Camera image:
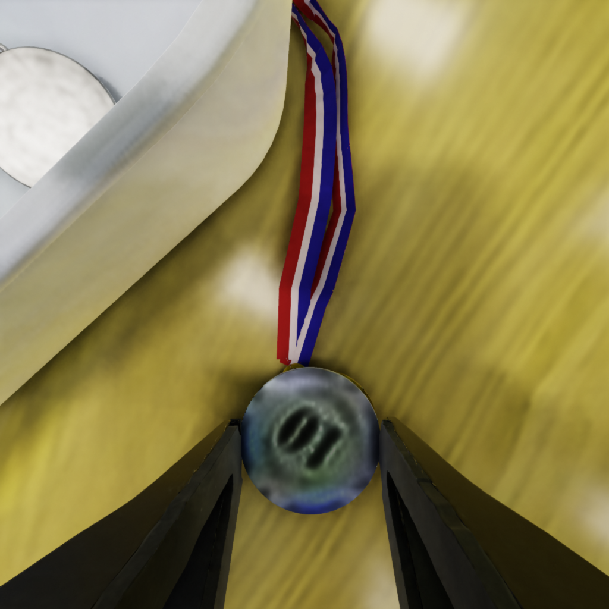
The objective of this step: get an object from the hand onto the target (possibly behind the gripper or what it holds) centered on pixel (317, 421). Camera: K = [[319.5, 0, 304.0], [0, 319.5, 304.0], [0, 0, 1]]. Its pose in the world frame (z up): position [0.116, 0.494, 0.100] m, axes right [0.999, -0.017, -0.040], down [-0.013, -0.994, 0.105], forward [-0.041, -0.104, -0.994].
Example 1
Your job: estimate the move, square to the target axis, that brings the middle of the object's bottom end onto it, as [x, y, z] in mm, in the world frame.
[2.1, 0.2, 0.0]
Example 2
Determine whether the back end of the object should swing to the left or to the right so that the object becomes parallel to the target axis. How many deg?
0.2 degrees left
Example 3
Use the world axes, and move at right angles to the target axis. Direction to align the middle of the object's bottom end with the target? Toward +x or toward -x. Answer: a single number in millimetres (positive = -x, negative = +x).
-2
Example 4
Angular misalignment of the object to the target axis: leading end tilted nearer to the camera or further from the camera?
further
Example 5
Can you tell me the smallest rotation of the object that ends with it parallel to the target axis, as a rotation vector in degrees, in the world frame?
[12, -1, 0]
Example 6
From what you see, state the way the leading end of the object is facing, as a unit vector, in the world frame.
[-0.01, -0.20, -0.98]
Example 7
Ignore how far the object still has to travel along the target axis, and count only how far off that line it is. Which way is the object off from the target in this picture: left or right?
left
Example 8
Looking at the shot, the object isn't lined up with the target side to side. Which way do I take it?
Right
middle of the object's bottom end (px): (310, 436)
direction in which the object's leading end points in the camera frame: [0.03, 0.10, 0.99]
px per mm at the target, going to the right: 3.1
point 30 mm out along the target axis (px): (317, 484)
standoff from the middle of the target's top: 9 mm
